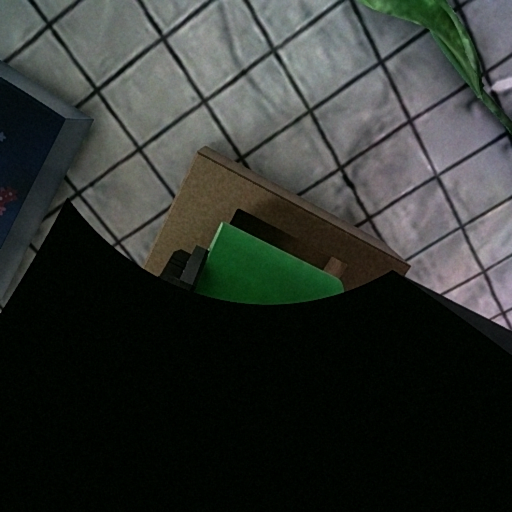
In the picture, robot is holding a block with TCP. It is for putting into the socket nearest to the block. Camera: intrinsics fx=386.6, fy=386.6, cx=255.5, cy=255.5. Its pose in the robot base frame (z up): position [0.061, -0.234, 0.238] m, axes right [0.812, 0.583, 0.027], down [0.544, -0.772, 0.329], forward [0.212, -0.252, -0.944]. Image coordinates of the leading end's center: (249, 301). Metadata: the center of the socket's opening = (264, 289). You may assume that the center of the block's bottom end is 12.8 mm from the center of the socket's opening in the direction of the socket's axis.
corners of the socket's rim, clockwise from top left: (237, 207), (348, 265), (286, 359), (182, 312)
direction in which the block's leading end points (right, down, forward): [-0.12, -0.11, 0.99]
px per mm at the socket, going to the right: 1.8
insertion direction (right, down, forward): [-0.03, -0.33, 0.94]
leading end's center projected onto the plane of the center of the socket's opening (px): (249, 291)

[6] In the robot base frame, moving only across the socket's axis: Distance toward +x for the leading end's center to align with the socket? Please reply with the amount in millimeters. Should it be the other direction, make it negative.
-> 6

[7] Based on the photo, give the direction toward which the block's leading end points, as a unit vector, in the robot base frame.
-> [0.05, -0.23, -0.97]

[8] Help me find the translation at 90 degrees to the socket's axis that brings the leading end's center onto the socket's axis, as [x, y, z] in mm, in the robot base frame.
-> [5.6, 5.7, 0.0]

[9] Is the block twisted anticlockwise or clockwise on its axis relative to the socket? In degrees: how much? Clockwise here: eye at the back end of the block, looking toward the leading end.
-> anticlockwise, 1 degree

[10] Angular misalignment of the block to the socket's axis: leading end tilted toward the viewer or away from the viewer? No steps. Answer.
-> away

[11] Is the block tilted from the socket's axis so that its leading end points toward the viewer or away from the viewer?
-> away

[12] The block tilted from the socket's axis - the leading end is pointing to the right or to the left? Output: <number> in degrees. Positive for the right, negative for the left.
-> -6

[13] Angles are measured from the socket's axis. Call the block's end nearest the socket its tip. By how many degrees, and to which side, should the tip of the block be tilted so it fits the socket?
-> 6° to the right
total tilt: 14 degrees
